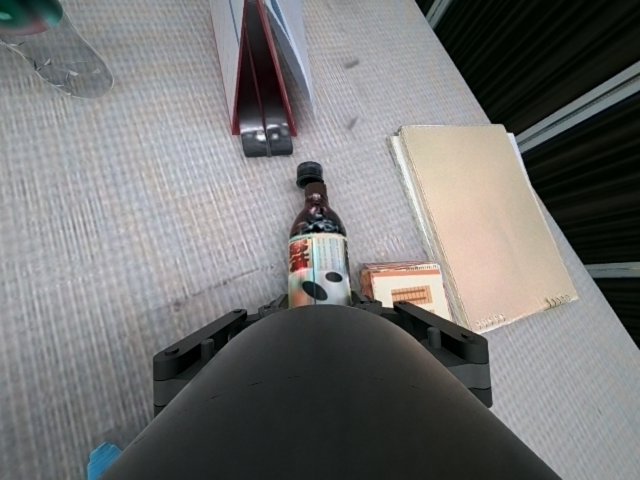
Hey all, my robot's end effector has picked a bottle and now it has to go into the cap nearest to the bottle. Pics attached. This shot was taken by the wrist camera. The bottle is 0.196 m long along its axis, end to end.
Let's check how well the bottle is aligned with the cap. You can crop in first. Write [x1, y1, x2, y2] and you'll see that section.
[260, 160, 360, 260]
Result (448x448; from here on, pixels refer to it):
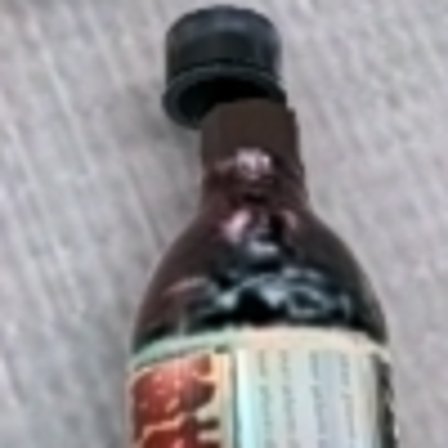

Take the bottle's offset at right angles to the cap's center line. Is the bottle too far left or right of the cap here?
right

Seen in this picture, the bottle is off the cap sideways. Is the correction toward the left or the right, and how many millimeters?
Toward the left, 6.0 mm

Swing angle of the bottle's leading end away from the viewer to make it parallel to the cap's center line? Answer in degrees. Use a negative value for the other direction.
0.3

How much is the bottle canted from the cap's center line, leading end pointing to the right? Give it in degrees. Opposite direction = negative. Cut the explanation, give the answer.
-0.4

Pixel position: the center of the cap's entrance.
[225, 104]

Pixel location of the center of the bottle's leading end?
[250, 125]

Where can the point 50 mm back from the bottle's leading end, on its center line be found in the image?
[258, 319]

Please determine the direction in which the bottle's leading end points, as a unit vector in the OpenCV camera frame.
[-0.04, -0.97, 0.22]

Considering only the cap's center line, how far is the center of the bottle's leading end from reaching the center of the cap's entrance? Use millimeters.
5.7 mm

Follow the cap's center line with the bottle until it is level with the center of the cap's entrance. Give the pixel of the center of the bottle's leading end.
[249, 104]

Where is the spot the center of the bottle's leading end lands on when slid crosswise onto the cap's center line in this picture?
[225, 125]
